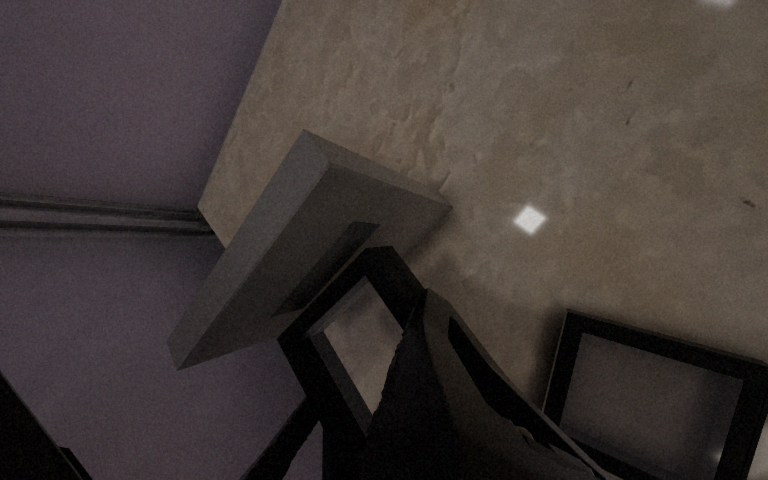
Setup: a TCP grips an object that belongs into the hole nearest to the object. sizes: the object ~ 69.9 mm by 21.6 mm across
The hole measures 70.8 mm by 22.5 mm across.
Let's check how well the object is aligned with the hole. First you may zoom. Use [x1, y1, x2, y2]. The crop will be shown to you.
[220, 180, 460, 420]
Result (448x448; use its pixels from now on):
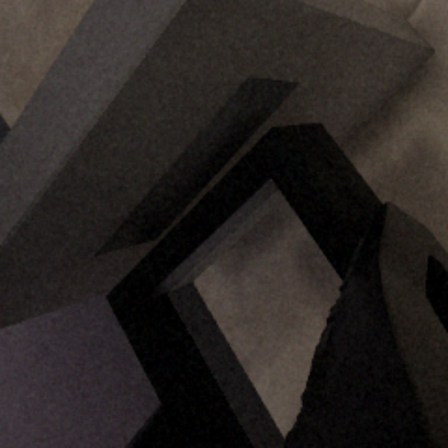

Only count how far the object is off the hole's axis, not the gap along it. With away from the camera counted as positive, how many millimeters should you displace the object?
3 mm

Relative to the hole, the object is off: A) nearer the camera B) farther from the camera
A

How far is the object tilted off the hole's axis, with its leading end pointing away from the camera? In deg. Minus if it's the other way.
-3
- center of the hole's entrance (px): [194, 171]
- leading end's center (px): [209, 211]
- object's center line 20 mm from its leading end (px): [251, 279]
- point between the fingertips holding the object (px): [290, 316]
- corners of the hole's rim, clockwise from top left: [247, 76], [300, 82], [156, 240], [93, 256]
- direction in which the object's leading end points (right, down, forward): [-0.57, -0.76, 0.31]
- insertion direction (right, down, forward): [-0.57, -0.74, 0.35]
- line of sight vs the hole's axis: 68°

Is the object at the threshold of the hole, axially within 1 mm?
no
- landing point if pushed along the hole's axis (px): [185, 173]
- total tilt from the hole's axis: 3°
